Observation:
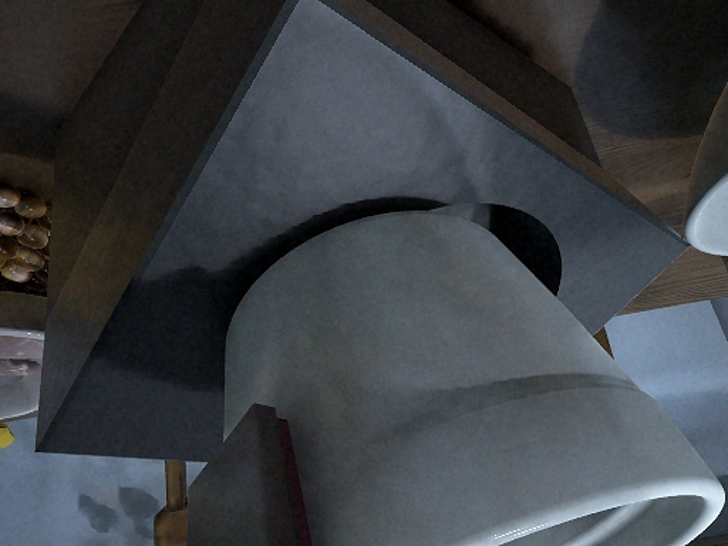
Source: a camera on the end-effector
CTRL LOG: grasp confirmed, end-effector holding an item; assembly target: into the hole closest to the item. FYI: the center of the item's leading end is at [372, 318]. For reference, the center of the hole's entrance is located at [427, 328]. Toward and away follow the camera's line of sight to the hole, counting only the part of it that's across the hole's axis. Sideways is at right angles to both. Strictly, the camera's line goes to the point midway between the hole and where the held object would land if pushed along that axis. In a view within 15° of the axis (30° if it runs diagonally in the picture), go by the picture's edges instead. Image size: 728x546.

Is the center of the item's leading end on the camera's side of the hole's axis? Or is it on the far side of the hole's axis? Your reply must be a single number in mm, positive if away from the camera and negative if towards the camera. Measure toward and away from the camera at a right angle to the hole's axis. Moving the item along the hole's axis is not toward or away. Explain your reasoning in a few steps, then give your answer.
Leading end at [372, 318], hole at [427, 328]
Gap along the axis ≈ 3.0 mm
Pushed straight in, it lands at [368, 310]
Its miss has a component of 42.9 px towards the camera
Scale that way ≈ 2.38 px/mm
Offset = 42.9 / 2.38 = 18.0 mm
=> -18.0
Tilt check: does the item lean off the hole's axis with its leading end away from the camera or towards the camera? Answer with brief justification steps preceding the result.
Leading end at [372, 318]
50 mm back along its center line: [453, 520]
If it were straight, that would be at [463, 510]
The difference has a component of 4.8 px away from the camera
At about 1.96 px/mm, that's 4.8 / 1.96 = 2.4 mm
Its rear end leans asin(2.4 / 50) = 3° that way, so its leading end points towards the camera
=> Towards
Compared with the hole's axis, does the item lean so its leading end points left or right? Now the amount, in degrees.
Right, 3°
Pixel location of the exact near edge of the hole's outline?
[381, 229]
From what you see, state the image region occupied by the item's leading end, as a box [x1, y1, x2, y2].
[227, 206, 503, 401]
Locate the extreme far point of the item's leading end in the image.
[408, 380]
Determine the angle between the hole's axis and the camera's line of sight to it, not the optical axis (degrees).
54°
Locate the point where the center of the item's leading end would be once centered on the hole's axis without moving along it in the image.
[432, 336]
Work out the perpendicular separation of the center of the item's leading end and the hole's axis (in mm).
21.4 mm
